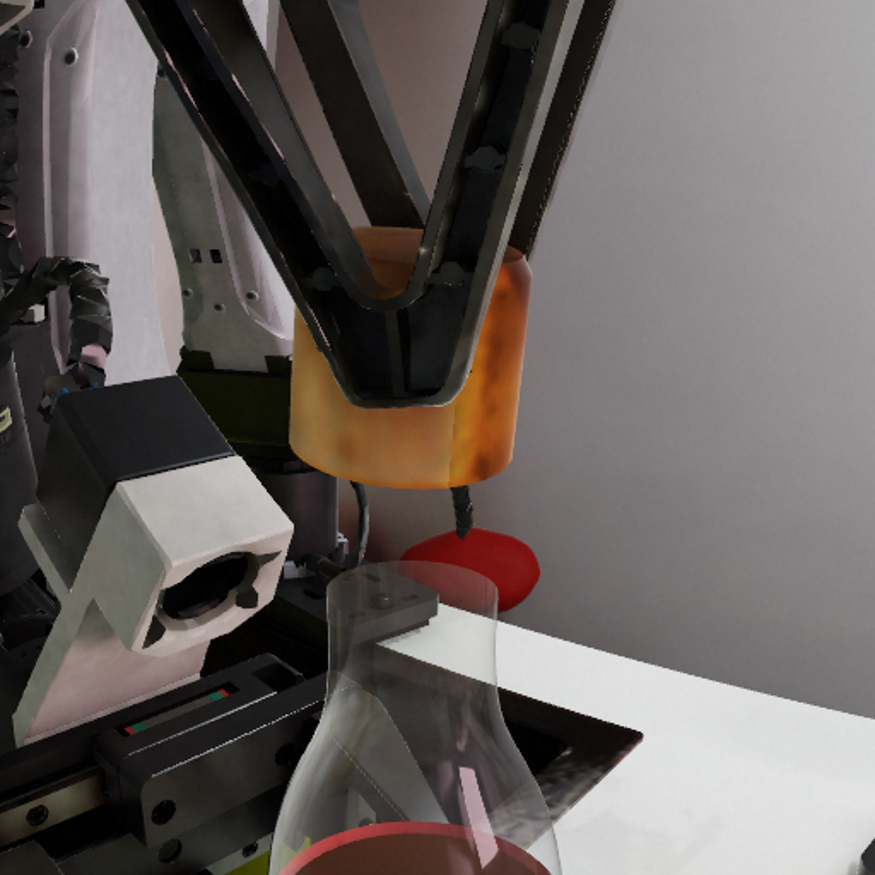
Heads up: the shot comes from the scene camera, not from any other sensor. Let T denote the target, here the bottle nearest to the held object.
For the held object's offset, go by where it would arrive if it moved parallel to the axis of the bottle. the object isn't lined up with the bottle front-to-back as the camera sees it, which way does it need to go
back, away from the camera

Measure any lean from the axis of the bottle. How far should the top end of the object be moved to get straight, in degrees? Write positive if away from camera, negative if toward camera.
+7.6°

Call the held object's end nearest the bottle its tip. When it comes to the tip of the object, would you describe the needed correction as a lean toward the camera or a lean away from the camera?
Toward

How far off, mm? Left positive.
2 mm

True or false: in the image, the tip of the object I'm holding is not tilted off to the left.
False

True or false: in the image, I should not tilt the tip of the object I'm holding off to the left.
True
